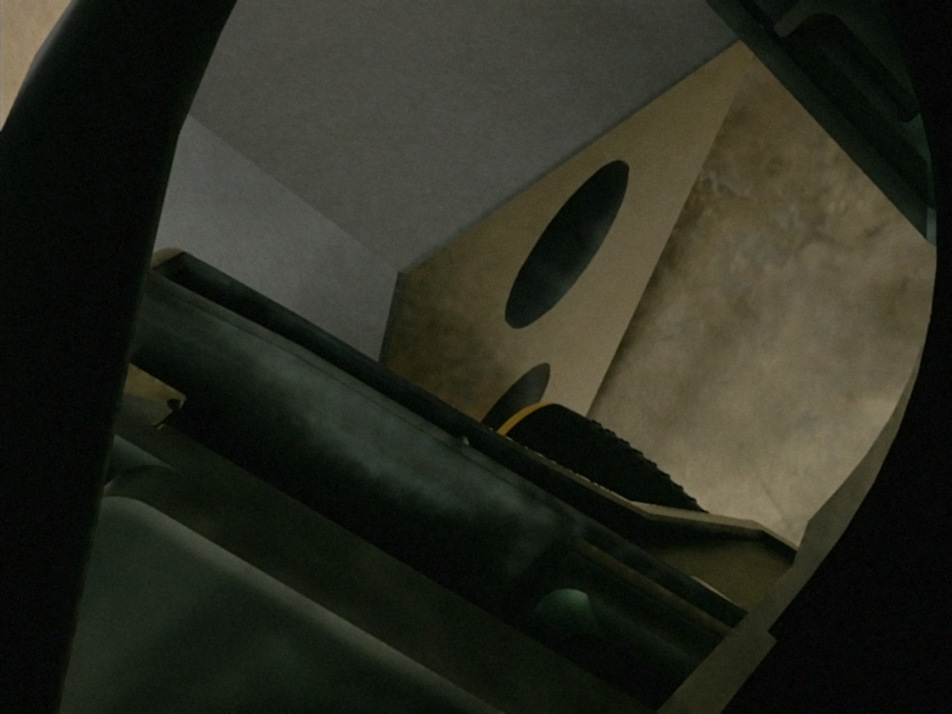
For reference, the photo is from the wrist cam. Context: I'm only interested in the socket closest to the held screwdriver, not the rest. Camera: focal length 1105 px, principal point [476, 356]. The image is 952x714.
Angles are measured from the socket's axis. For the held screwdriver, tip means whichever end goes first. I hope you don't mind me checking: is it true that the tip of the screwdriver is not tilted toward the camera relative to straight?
Yes
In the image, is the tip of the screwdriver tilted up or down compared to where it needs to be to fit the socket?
up
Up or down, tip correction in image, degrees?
Down 6°
